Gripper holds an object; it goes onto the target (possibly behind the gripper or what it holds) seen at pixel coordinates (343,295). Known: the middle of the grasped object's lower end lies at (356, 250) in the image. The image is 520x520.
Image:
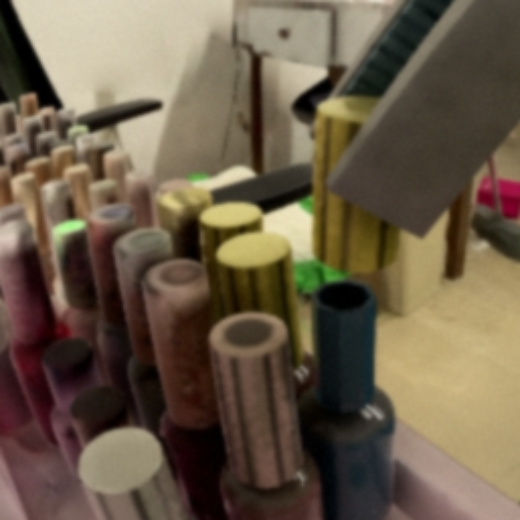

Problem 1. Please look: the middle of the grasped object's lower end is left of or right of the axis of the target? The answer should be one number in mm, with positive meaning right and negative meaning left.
2.9
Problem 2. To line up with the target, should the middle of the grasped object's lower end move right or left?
Left
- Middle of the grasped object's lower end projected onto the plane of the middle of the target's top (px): (355, 291)
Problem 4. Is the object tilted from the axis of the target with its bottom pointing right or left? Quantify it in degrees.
1° left
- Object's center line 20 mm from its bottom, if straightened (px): (358, 170)
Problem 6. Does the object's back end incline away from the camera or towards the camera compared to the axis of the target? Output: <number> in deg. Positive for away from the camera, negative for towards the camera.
-4
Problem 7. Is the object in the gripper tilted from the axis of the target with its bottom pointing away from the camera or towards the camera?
Away
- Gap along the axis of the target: 11.4 mm
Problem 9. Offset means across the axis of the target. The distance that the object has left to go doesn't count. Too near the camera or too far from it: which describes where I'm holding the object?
Too far from it.
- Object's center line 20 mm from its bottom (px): (360, 172)
